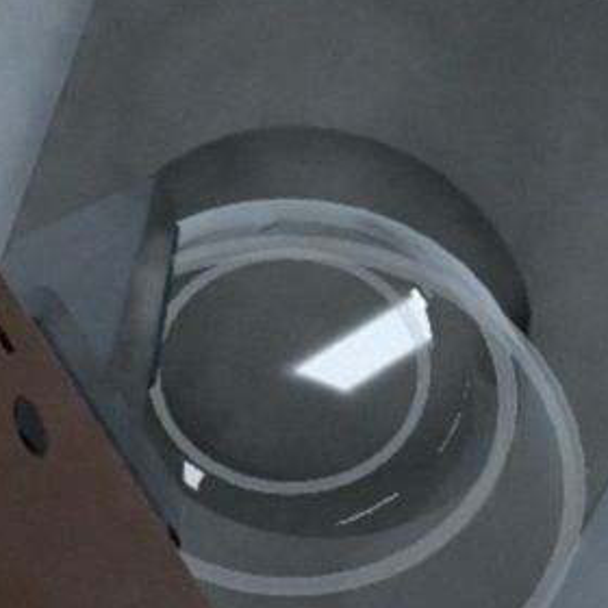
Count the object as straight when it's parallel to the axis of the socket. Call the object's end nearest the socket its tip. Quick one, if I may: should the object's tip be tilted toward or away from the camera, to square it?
Away
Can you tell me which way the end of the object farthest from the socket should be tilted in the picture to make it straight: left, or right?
Left
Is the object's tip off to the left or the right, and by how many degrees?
The left, 8°
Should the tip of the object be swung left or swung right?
It should be swung right.
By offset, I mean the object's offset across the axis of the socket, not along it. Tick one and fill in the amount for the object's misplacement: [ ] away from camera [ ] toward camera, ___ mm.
Away from camera, 0.7 mm
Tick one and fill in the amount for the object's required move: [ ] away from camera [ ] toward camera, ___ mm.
Toward camera, 0.7 mm
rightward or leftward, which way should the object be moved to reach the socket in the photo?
rightward
